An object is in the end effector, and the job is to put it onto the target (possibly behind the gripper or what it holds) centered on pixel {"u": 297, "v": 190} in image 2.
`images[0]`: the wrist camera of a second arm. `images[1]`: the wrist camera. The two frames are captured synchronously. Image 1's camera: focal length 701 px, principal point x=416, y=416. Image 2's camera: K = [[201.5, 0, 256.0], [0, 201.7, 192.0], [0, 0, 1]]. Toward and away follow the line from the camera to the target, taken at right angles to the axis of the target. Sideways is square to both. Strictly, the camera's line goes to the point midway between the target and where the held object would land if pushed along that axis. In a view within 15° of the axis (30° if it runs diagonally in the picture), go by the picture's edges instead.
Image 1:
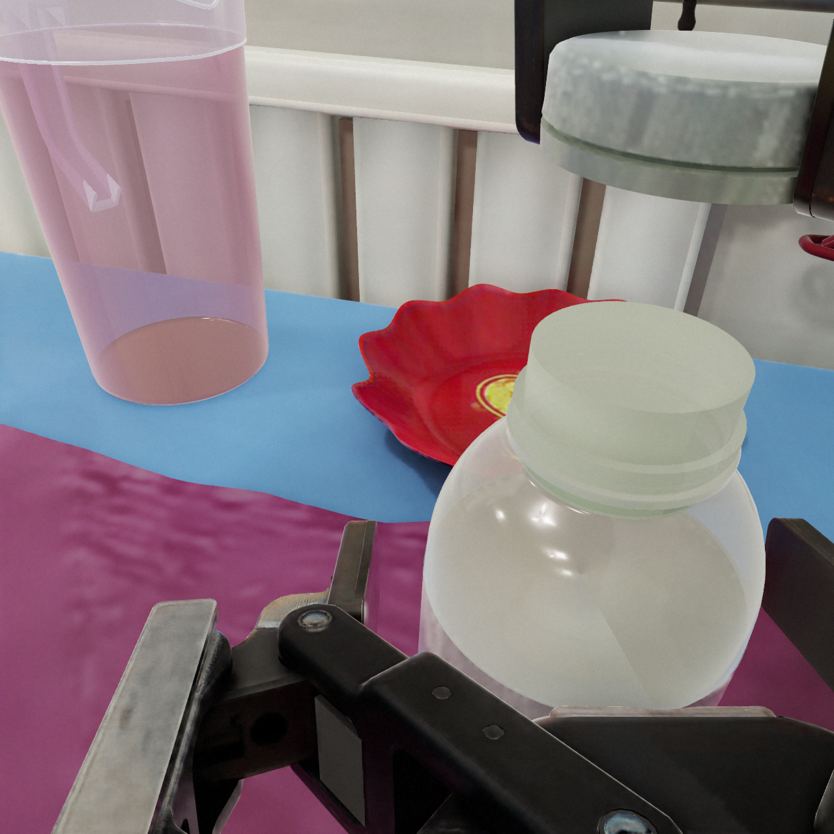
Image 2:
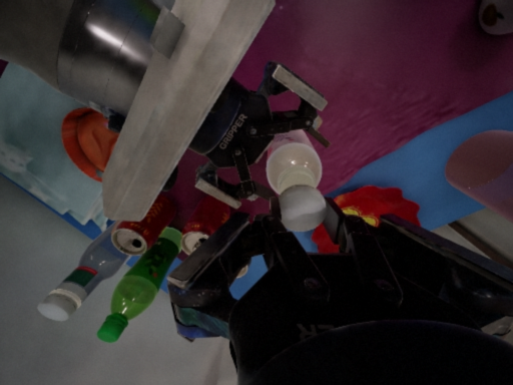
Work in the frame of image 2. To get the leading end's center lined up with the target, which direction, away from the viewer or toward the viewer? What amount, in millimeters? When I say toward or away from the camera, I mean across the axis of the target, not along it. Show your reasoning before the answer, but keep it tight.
Image 2: leading end at x=299, y=205, target at x=297, y=190
Image 1: leading end at x=690, y=153, target at x=639, y=350
Let g be the gap along the axis, d the offset away from image 2's camera, and s the offset to the right in image 2
s ≈ -1.5 mm
In image 2 it looks 12.3 mm out along the axis: 0.48 g + 0.88 d + 0.01 s = 12.3
In image 1 it looks 26.3 mm out along the axis: 0.88 g + 0.46 d + 0.12 s = 26.3
Solving: g = 31.9 mm, d = -3.4 mm
=> Away, 3.4 mm
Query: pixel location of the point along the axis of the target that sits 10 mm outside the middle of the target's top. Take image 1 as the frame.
x=652, y=293
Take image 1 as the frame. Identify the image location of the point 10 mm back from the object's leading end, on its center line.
x=710, y=69
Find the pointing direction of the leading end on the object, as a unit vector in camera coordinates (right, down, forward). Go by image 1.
[-0.02, 0.81, 0.59]
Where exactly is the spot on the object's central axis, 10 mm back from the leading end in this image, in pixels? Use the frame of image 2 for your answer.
x=301, y=211
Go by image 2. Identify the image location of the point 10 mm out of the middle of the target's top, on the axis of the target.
x=299, y=195
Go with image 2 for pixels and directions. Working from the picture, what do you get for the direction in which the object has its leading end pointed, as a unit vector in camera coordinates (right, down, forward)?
[0.06, -0.47, 0.88]
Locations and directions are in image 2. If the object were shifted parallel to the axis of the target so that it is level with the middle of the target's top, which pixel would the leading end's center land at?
x=295, y=187
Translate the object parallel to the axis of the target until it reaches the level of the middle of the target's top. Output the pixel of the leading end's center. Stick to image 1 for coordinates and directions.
x=641, y=361
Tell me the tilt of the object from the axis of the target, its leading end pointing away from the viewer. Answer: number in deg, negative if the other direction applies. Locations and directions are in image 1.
0
